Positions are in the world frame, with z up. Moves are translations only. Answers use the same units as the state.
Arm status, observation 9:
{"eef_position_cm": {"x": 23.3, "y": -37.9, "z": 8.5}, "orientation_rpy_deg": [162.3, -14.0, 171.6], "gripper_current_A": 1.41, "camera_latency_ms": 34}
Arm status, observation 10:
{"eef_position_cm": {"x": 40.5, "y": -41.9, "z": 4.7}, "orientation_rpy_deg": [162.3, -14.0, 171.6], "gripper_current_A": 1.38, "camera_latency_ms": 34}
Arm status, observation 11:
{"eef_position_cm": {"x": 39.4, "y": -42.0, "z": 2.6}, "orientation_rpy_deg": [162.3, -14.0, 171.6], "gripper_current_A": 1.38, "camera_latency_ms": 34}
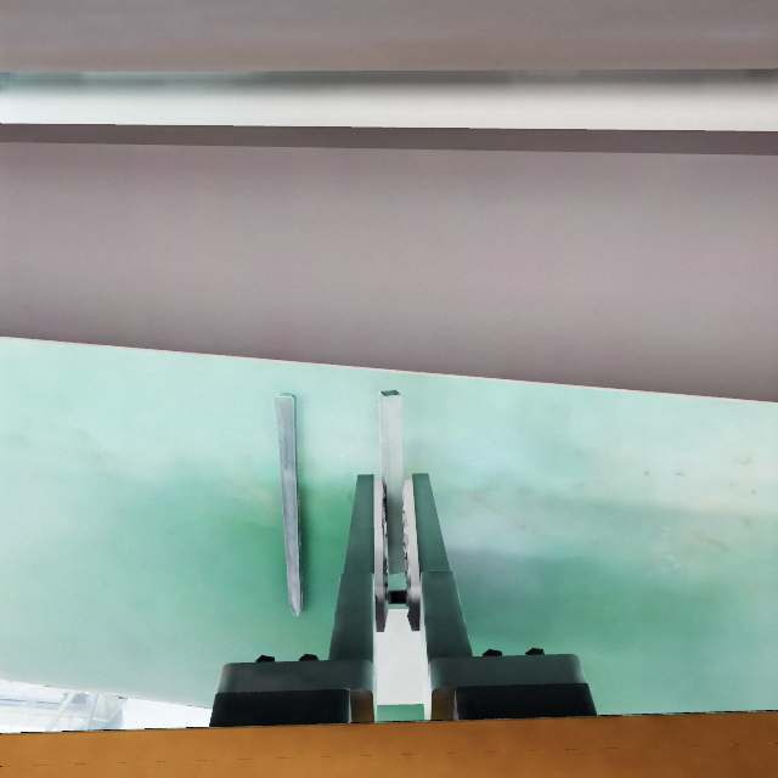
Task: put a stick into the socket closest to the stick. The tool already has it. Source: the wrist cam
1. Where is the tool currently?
{"x": 39.4, "y": -42.0, "z": 2.6}
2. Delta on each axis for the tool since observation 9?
{"x": 16.1, "y": -4.1, "z": -5.9}
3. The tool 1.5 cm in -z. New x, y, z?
{"x": 39.4, "y": -42.0, "z": 1.1}
